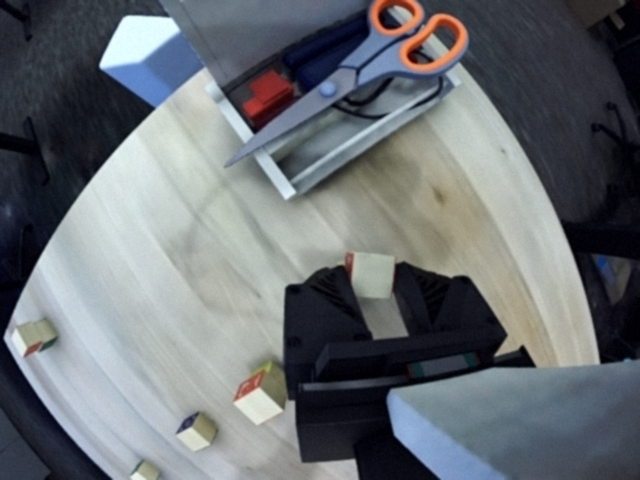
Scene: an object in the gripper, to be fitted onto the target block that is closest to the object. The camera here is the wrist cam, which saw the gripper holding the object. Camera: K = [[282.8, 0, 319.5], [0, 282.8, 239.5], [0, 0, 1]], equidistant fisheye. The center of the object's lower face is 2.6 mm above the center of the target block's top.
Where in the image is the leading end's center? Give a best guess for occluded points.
(363, 272)
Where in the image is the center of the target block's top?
(360, 283)
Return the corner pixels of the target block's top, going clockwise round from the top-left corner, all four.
(341, 265), (379, 264), (378, 300), (341, 302)
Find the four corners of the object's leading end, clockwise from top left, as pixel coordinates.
(345, 251), (383, 254), (380, 291), (342, 289)
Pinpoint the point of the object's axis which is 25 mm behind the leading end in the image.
(371, 275)
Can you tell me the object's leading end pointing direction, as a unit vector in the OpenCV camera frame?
[-0.08, 0.01, 1.00]
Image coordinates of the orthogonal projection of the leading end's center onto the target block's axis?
(361, 284)
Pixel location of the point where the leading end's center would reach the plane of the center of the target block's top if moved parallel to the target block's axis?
(362, 271)
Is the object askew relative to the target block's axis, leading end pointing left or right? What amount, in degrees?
left, 2.6°
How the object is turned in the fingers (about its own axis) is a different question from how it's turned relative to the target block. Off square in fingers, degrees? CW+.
+6.4°
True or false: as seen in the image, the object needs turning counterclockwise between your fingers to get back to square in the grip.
True
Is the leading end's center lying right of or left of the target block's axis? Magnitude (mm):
right, 1.6 mm
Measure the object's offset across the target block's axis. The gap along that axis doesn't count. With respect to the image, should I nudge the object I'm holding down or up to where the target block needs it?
down
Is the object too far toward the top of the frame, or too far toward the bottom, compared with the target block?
Too far toward the top
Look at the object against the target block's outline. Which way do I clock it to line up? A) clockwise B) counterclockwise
B
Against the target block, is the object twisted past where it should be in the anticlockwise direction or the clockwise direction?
clockwise
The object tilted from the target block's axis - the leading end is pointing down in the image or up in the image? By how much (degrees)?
down, 4.1°
